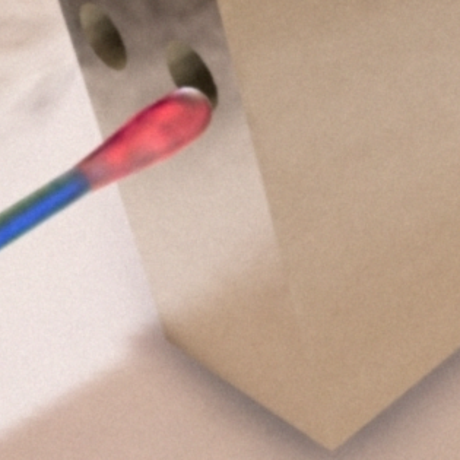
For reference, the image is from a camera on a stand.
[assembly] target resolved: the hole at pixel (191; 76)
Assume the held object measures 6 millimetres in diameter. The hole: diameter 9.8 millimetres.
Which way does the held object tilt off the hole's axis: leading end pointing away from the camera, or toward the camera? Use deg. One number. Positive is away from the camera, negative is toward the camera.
0

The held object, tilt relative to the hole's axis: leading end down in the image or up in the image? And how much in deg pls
0°

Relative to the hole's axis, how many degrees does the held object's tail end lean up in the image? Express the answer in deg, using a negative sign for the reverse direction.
0

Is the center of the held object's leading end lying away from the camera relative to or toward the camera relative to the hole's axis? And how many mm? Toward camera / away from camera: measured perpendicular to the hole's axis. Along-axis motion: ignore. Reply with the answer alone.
8.5 mm toward

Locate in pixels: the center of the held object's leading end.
[206, 101]

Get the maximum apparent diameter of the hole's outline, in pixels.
81

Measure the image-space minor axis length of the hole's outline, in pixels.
37

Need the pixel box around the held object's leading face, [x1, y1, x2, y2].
[191, 81, 220, 120]

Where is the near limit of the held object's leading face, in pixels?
[215, 96]

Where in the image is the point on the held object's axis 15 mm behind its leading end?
[101, 167]

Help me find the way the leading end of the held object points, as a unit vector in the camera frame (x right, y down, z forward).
[0.74, -0.49, 0.47]

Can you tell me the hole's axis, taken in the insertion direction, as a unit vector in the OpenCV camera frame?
[0.74, -0.49, 0.46]

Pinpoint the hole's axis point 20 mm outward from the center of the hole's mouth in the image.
[56, 159]

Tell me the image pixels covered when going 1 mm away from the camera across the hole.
3.8

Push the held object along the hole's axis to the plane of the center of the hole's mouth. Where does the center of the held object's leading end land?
[234, 83]
